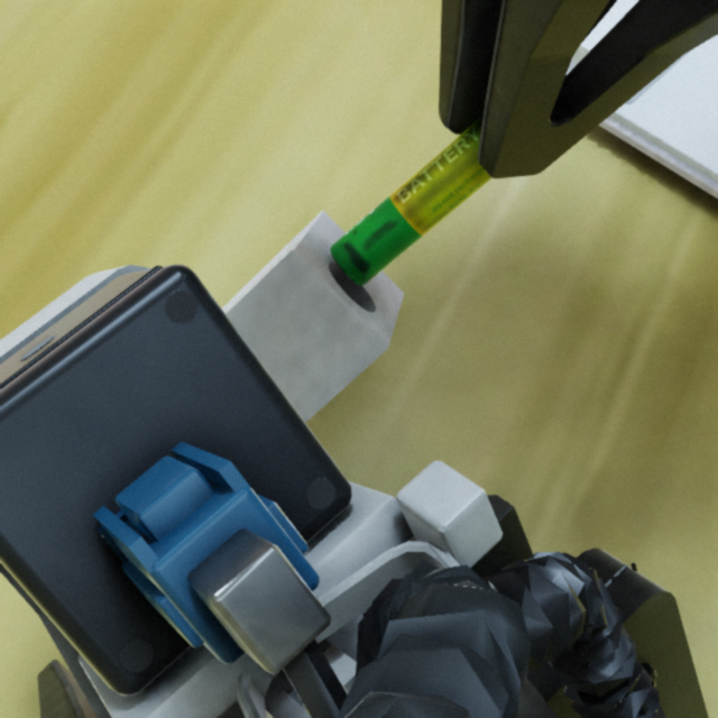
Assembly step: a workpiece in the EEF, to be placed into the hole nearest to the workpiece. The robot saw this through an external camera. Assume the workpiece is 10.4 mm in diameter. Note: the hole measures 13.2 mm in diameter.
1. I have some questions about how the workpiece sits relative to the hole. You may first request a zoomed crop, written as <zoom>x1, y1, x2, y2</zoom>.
<zoom>290, 170, 500, 380</zoom>
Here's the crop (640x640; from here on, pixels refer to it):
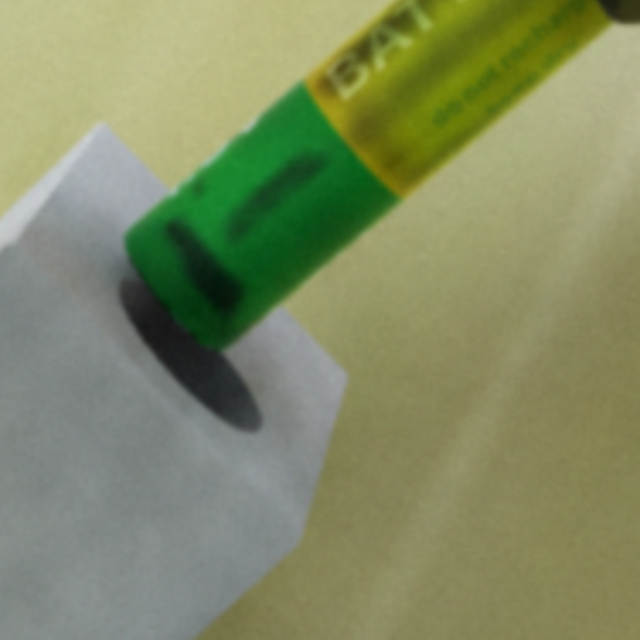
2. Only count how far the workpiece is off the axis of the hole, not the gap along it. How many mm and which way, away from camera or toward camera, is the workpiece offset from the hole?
4.4 mm away from the camera.
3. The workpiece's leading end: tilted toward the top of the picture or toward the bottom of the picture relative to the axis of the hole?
Up
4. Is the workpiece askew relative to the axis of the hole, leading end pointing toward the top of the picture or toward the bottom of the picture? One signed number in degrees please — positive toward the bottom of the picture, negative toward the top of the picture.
-3
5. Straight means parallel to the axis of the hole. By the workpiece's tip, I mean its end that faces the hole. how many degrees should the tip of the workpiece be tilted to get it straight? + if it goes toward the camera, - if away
-3°
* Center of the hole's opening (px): [190, 355]
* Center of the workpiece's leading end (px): [170, 295]
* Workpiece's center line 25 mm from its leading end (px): [460, 47]
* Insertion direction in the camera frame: [-0.71, 0.64, 0.30]
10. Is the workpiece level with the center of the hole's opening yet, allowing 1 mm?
Yes
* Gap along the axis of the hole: 0.6 mm
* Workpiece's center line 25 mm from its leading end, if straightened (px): [446, 34]
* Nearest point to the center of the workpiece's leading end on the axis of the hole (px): [197, 349]
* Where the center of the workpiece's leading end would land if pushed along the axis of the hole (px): [164, 301]
